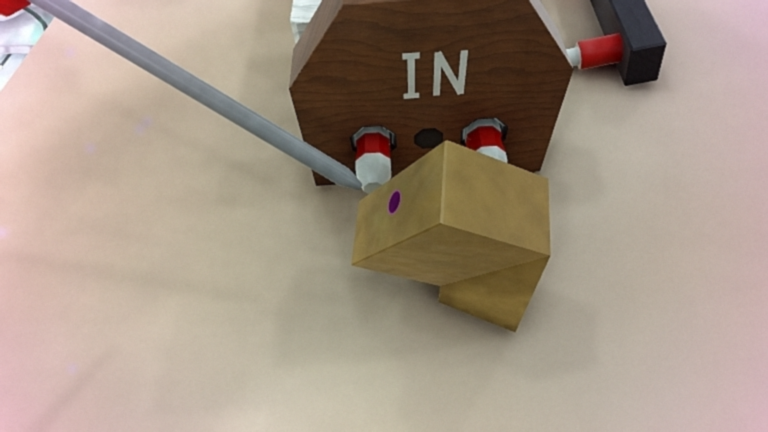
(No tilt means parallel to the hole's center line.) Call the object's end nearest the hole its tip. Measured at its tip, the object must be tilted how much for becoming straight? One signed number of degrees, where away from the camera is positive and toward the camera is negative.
+14°

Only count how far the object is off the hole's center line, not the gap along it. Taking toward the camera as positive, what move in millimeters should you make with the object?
7.2 mm

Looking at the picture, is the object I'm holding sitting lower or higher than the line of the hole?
higher

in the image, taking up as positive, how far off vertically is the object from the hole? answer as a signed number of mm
+1.4 mm

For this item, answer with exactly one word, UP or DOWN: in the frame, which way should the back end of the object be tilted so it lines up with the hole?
DOWN

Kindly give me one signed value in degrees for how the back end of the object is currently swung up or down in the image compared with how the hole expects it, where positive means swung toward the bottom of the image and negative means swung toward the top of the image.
-14°

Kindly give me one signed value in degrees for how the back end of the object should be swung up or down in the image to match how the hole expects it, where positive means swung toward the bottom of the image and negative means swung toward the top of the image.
+14°
